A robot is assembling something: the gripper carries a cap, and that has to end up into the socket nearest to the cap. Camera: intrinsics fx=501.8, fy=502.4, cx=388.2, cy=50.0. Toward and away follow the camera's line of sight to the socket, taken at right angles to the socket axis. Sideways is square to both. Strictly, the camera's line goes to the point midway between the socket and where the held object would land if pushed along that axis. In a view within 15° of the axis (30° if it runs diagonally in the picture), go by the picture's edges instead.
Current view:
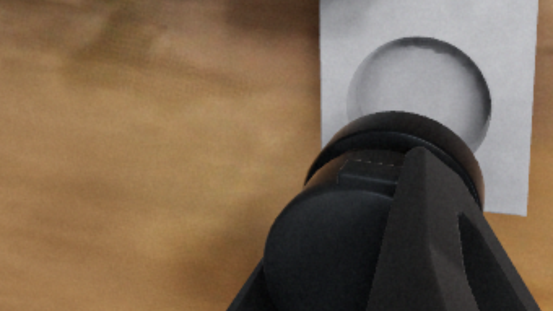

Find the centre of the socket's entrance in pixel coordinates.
[416, 108]
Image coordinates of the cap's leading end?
[398, 188]
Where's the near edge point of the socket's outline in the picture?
[449, 42]
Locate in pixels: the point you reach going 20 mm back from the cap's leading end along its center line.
[383, 235]
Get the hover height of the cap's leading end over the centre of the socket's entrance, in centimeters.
2.95
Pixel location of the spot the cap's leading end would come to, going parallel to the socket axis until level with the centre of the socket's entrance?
[415, 149]
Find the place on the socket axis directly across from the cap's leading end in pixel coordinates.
[399, 138]
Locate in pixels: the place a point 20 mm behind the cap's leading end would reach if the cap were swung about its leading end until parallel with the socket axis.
[381, 225]
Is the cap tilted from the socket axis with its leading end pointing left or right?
left
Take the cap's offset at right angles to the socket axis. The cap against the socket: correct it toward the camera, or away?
toward the camera
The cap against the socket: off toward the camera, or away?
away
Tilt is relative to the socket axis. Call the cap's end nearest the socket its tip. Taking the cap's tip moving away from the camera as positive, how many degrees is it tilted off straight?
-5.5°
